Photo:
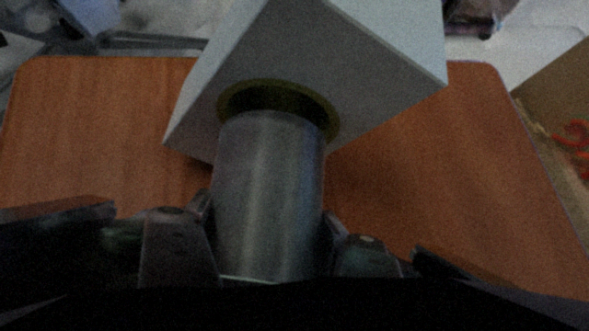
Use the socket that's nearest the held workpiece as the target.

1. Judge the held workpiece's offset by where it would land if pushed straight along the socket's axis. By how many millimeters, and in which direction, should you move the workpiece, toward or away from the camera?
2.5 mm toward the camera
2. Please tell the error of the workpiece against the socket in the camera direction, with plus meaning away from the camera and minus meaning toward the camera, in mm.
+2.5 mm
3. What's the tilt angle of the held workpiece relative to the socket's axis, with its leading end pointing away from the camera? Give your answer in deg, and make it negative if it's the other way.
0
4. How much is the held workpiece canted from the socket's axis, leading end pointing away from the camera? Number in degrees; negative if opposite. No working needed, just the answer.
0
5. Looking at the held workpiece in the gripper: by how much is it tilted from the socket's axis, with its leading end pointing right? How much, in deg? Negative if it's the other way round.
-3
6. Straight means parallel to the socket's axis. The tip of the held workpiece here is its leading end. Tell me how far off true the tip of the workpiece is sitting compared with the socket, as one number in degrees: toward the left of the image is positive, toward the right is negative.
3°
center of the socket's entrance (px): [277, 121]
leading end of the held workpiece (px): [273, 141]
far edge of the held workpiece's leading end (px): [268, 165]
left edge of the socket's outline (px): [225, 110]
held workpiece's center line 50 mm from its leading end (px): [258, 261]
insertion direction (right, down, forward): [0.14, -0.87, 0.48]
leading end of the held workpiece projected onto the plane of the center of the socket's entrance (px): [276, 124]
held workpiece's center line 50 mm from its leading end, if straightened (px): [250, 259]
